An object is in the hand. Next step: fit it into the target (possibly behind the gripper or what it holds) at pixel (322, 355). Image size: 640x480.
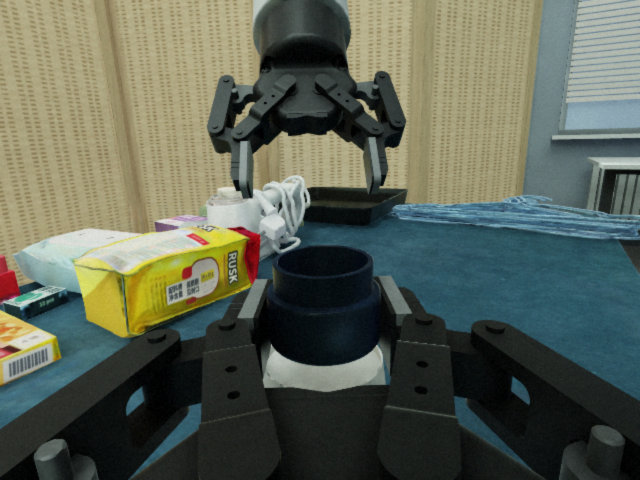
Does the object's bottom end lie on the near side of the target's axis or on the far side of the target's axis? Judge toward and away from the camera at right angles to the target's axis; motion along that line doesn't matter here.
near side
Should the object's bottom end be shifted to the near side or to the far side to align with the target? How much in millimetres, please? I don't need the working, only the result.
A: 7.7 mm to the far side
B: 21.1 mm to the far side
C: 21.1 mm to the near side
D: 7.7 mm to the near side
B
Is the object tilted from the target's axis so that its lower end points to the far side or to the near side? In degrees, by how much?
far side, 1°
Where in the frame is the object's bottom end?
(324, 336)
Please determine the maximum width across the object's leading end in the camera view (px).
109 px
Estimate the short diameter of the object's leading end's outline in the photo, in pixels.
57 px
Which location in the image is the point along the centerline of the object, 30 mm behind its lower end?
(322, 261)
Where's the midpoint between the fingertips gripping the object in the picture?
(324, 305)
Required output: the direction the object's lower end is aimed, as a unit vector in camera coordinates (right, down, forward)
[0.03, 0.96, 0.28]
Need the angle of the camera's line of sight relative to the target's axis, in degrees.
58°
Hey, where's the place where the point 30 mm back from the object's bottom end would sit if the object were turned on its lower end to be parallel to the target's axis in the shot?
(322, 261)
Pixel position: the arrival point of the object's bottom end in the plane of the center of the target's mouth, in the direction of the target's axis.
(326, 385)
